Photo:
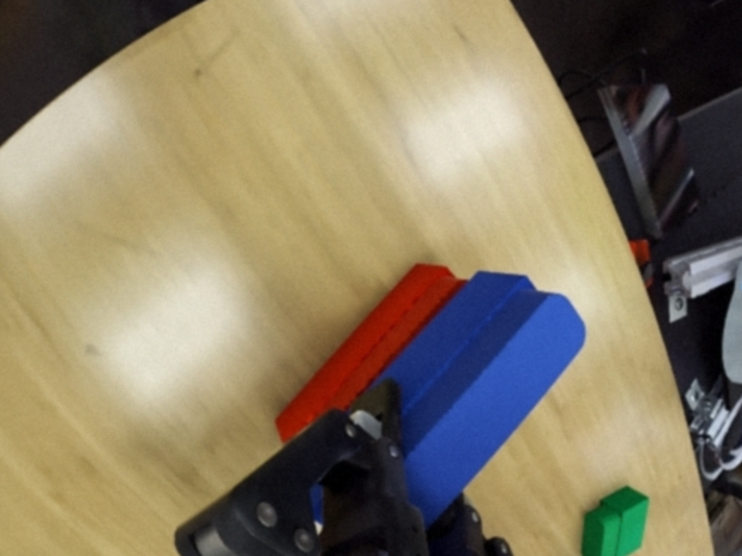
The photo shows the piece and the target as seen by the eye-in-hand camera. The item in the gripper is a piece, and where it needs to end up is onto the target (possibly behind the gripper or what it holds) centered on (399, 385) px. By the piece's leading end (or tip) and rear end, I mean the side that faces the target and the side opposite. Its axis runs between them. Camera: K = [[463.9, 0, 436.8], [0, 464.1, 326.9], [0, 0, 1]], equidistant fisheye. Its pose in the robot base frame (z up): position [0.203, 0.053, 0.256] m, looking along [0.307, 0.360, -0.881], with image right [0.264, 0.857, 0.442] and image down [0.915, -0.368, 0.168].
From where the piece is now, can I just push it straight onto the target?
Not yet. Move the piece 0.5 mm toward the bottom of the picture. Then slide it straight on.
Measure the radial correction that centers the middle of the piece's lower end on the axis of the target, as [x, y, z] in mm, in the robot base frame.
[0.5, -0.1, 0.0]
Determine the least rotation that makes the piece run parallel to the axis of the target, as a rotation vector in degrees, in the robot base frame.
[-1, 1, 0]
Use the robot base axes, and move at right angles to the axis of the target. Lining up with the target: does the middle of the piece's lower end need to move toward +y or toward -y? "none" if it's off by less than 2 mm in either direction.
none
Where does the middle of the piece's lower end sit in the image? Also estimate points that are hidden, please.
[408, 390]
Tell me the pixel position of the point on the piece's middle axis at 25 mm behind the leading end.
[431, 407]
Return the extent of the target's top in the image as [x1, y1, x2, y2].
[293, 271, 497, 495]
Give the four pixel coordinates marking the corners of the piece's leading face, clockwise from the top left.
[478, 269], [514, 315], [340, 507], [290, 471]
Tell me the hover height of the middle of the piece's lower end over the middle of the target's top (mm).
10.9
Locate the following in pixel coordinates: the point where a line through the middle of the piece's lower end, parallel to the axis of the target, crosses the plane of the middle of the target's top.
[399, 384]
